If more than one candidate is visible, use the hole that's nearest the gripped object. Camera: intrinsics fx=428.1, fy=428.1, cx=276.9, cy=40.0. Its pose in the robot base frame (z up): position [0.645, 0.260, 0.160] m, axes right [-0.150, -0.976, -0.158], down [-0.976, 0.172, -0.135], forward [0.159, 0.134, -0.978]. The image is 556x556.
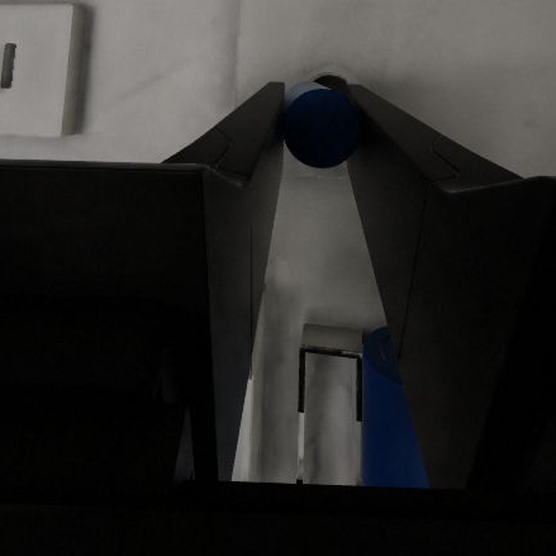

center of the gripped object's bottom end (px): (307, 106)
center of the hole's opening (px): (327, 99)
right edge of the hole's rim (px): (355, 99)
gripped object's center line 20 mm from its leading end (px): (312, 113)
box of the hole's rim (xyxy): [301, 72, 355, 126]
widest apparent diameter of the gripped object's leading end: 51 px
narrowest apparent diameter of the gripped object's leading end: 50 px
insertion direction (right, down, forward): [0.16, 0.13, 0.98]
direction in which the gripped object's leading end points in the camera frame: [0.01, 0.06, 1.00]
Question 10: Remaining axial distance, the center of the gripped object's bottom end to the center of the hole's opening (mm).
Unclear from nearly end-on: about 0 to 10 mm. A look from the side would settle it.
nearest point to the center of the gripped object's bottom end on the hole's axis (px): (327, 99)
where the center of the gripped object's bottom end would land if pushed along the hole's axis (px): (308, 106)
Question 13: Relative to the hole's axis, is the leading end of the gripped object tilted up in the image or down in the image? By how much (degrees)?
4° up
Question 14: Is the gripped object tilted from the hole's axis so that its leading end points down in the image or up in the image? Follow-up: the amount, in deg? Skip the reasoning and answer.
4° up
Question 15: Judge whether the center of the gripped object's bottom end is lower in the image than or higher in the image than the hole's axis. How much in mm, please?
2.2 mm lower
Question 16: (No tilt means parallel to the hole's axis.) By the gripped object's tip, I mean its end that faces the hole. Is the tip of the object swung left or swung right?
It's swung left.
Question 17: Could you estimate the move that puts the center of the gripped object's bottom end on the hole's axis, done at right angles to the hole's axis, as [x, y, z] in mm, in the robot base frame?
[1.2, -6.5, 0.0]
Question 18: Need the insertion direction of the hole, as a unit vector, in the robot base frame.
[0.00, 0.00, -1.00]
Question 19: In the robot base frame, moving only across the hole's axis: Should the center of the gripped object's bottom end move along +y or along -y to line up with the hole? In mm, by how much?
6.5 mm -y
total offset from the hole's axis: 6.6 mm
